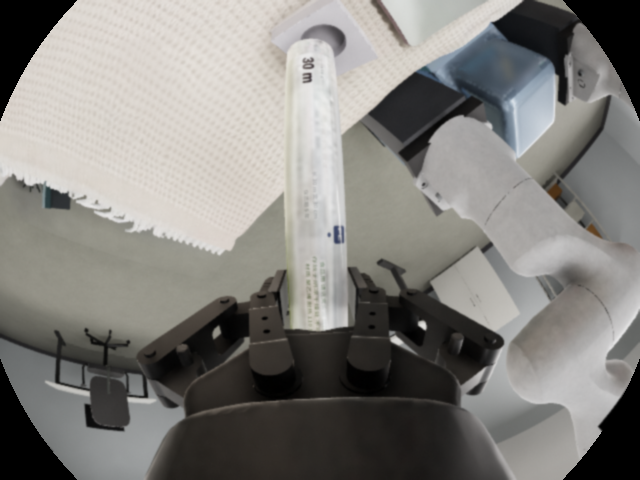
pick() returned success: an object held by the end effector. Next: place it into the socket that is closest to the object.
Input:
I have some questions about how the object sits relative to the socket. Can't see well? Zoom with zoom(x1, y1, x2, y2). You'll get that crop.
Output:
zoom(190, 0, 430, 240)
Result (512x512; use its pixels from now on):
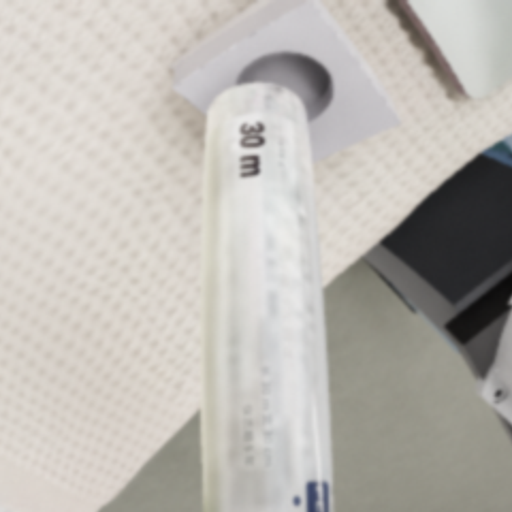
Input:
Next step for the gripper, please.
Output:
Tilt the object's back end 12° toward the viewer, pivoting on its leading end. Move the object 11.2 mm to the right and 3.4 mm toward the viewer. Then push it straight in.
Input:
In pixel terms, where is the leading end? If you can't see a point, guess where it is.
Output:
[256, 113]
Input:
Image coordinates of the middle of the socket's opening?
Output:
[284, 91]
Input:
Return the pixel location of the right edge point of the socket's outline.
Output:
[333, 89]
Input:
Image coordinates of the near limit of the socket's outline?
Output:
[281, 51]
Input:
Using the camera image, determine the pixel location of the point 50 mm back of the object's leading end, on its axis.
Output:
[259, 214]
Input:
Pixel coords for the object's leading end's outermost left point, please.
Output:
[208, 118]
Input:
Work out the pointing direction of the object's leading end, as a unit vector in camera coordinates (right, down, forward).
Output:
[-0.03, -1.00, -0.02]
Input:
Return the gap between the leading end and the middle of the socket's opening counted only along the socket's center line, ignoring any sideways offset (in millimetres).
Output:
10.5 mm
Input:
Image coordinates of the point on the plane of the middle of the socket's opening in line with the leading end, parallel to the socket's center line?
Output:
[255, 100]
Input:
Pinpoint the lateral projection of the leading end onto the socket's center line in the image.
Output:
[285, 104]
